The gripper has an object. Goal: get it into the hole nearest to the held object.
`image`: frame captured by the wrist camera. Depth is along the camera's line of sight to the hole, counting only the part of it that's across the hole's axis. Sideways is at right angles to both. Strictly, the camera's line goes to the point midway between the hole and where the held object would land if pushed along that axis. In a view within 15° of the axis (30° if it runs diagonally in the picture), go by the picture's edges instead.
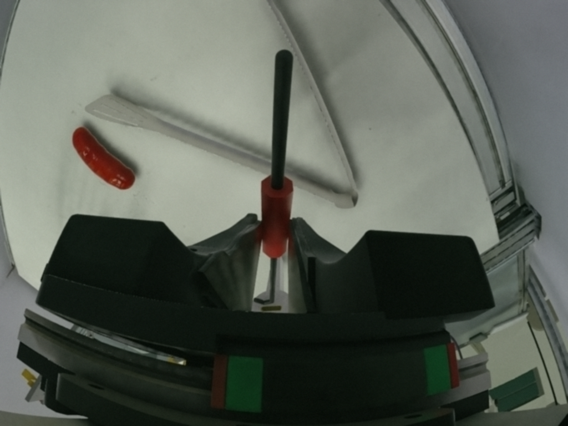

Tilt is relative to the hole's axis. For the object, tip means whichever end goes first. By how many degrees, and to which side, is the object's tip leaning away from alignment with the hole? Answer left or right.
8 degrees, left

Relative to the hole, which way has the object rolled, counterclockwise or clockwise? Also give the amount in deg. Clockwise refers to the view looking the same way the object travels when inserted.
Counterclockwise, 5°

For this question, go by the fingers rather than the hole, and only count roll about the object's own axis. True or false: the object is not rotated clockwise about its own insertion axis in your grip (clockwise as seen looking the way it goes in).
True

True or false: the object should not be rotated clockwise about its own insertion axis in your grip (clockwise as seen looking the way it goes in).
False

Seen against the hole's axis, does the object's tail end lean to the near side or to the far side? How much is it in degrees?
Near side, 18°

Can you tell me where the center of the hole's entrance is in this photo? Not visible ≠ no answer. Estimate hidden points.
[271, 308]

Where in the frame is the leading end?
[264, 303]

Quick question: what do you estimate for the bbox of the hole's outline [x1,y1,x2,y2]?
[261, 305, 281, 311]

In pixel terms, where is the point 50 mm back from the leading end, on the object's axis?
[263, 285]

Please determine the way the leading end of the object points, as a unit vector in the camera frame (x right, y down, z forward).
[-0.06, 0.62, 0.78]

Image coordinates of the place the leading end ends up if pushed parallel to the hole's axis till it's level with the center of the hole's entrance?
[268, 310]
